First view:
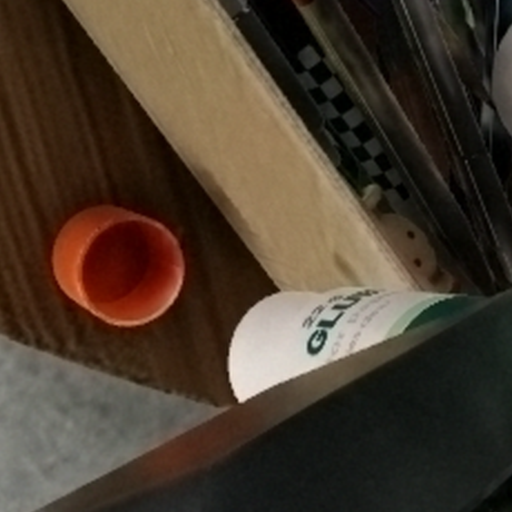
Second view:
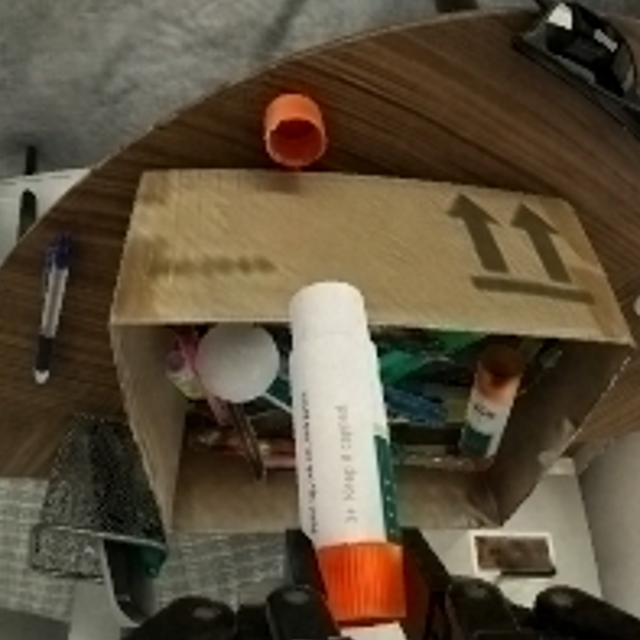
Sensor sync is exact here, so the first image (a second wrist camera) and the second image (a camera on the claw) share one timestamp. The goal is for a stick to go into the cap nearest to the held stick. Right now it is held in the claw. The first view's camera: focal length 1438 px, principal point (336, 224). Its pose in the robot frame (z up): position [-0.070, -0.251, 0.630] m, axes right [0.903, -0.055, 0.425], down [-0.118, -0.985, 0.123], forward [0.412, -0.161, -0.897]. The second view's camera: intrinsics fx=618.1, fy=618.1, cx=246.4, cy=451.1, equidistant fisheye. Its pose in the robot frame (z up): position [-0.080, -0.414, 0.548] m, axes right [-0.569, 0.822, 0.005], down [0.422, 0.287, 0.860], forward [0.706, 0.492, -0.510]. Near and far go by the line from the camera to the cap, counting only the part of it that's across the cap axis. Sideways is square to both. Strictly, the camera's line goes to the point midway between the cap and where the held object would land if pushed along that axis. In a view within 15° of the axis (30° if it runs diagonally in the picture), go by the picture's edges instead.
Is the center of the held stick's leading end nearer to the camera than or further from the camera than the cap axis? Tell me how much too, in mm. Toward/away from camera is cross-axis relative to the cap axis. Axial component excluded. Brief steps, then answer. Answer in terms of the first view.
The first view: leading end at (290, 360), cap at (131, 271)
The second view: leading end at (326, 304), cap at (296, 142)
Let g be the gap along the axis, d the offset away from the first view's camera, and s the offset downward in the first view
s ≈ 1.2 mm
In the first view it looks 30.7 mm out along the axis: 0.33 g + 0.94 d - 0.01 s = 30.7
In the second view it looks 51.7 mm out along the axis: 0.51 g + 0.19 d - 0.84 s = 51.7
Solving: g = 104.9 mm, d = -4.2 mm
Final answer: 4.2 mm nearer

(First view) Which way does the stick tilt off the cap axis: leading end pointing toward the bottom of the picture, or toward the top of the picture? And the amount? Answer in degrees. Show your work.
Leading end at (290, 360)
10 mm back along its center line: (319, 365)
If it were straight, that would be at (314, 372)
The difference has a component of 9.0 px toward the top of the picture
At about 6.13 px/mm, that's 9.0 / 6.13 = 1.5 mm
Its tail end leans asin(1.5 / 10) = 9° that way, so its leading end points toward the bottom of the picture
Final answer: 9° down

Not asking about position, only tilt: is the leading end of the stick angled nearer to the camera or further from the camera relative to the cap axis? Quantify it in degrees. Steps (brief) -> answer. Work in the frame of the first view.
Leading end at (290, 360)
10 mm back along its center line: (319, 365)
If it were straight, that would be at (314, 372)
The difference has a component of 1.3 px further from the camera
At about 5.41 px/mm, that's 1.3 / 5.41 = 0.2 mm
Its tail end leans asin(0.2 / 10) = 1° that way, so its leading end points nearer to the camera
Final answer: 1° nearer
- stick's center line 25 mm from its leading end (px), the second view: (334, 372)
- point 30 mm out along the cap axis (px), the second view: (300, 180)
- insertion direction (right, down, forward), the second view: [0.00, -0.86, 0.51]
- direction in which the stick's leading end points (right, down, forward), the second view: [-0.04, -0.92, 0.38]
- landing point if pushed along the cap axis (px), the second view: (303, 138)
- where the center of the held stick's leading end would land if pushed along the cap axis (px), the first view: (114, 268)

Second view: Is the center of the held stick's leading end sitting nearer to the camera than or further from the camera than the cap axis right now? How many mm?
2.0 mm nearer

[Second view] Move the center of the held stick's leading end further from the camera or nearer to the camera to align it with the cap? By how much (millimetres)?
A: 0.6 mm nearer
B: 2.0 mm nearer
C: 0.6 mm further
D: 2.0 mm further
D
